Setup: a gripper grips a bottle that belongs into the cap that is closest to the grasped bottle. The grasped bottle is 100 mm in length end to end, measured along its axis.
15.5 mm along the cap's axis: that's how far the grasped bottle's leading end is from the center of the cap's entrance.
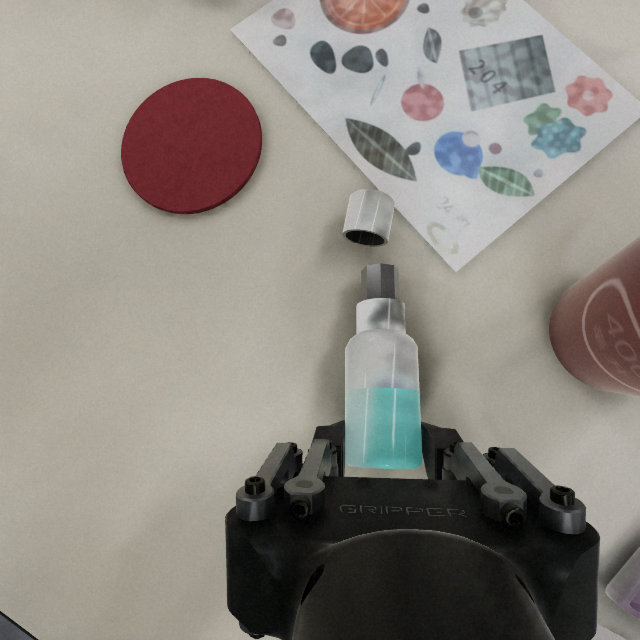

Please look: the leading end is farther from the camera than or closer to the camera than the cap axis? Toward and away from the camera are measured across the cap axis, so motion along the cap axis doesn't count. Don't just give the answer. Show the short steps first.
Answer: Leading end at (379,270), cap at (364,238)
Gap along the axis ≈ 15.5 mm
Pushed straight in, it lands at (384,243)
Its miss has a component of 1.6 px farther from the camera
Scale that way ≈ 0.63 px/mm
Offset = 1.6 / 0.63 = 2.5 mm
=> Farther
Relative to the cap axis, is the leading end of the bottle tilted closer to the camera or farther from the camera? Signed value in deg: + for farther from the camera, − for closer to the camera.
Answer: 7
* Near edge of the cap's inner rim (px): (365,231)
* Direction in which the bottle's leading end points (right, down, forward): [0.02, -0.96, 0.27]
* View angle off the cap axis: 71°
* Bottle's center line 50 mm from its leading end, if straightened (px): (362,362)
